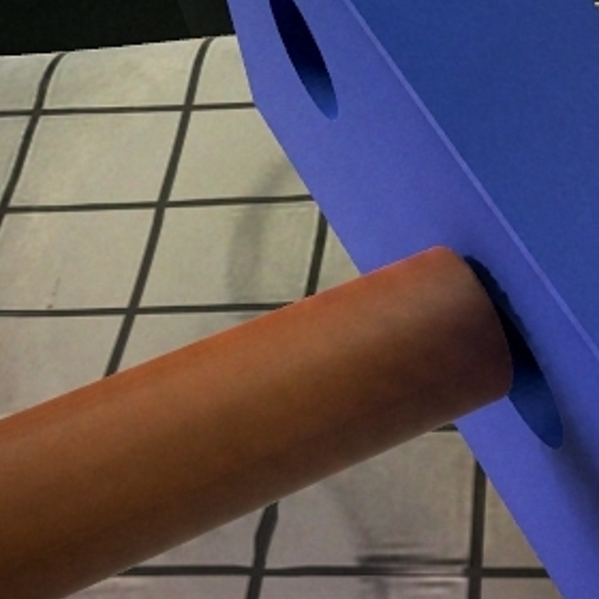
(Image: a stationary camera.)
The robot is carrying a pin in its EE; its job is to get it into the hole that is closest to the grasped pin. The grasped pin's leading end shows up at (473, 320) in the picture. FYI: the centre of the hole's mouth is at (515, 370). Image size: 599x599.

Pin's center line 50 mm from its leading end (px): (167, 451)
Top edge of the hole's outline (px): (473, 291)
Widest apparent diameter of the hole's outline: 178 px
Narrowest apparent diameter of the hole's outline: 43 px
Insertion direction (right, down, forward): [0.86, -0.44, 0.27]
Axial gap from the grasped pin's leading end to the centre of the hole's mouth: 3 mm
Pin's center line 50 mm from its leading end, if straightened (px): (177, 475)
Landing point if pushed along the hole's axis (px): (490, 311)

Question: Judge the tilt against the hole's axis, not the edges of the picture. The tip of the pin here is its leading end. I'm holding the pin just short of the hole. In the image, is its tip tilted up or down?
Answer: Down

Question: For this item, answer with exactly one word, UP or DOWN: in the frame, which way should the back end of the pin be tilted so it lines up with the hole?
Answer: DOWN

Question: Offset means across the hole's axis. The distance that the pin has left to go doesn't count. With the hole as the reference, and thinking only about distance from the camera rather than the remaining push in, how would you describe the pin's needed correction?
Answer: Further from the camera

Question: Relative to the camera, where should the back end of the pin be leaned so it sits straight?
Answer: Away from the camera

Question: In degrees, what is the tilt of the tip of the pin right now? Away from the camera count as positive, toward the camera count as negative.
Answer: +5.3°
